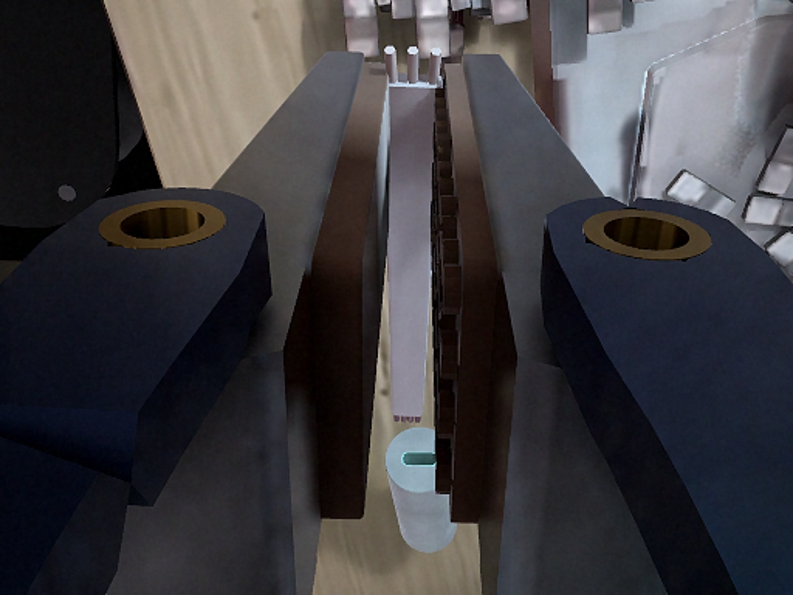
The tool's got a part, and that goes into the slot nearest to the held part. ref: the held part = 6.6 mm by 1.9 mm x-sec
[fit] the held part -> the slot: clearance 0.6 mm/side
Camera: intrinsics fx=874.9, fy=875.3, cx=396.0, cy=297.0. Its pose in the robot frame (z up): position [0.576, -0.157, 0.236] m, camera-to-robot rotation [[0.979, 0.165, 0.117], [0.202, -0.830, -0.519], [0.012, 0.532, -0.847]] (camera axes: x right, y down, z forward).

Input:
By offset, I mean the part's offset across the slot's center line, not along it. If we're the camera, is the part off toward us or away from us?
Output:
away from us
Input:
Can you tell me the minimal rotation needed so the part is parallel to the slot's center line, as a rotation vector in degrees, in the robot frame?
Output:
[-3, -2, 3]
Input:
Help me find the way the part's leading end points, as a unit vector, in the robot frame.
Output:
[0.19, -0.85, -0.50]
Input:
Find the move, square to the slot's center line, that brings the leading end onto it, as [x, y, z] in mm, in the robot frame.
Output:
[1.9, -0.6, 2.1]
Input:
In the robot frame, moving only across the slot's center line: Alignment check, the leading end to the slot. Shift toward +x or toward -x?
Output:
+x
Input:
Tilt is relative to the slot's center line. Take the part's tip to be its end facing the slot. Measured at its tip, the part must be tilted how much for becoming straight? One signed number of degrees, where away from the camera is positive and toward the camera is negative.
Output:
-3°
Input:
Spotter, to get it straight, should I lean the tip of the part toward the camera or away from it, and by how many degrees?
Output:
Toward the camera, 3°
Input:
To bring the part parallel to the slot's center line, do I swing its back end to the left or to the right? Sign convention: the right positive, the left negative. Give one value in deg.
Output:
-3
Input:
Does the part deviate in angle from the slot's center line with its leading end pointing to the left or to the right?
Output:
left
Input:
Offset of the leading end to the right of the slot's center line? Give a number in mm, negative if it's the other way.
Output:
-1
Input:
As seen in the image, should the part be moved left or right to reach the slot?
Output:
Right
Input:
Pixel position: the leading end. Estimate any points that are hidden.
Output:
(407, 419)
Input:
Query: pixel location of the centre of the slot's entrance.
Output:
(419, 458)
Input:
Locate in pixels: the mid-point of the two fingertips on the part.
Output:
(410, 154)
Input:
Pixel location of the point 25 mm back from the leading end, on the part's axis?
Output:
(407, 374)
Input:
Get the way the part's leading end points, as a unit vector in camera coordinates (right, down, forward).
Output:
[0.01, 0.47, 0.88]
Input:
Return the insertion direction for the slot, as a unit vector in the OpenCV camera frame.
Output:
[0.07, 0.51, 0.86]
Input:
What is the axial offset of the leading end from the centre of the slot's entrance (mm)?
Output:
18 mm
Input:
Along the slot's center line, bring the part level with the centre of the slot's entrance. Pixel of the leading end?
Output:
(411, 449)
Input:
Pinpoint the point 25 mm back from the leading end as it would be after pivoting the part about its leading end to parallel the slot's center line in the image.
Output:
(399, 368)
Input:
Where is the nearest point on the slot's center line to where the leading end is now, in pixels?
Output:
(415, 429)
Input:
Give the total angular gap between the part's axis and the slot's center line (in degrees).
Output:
5°
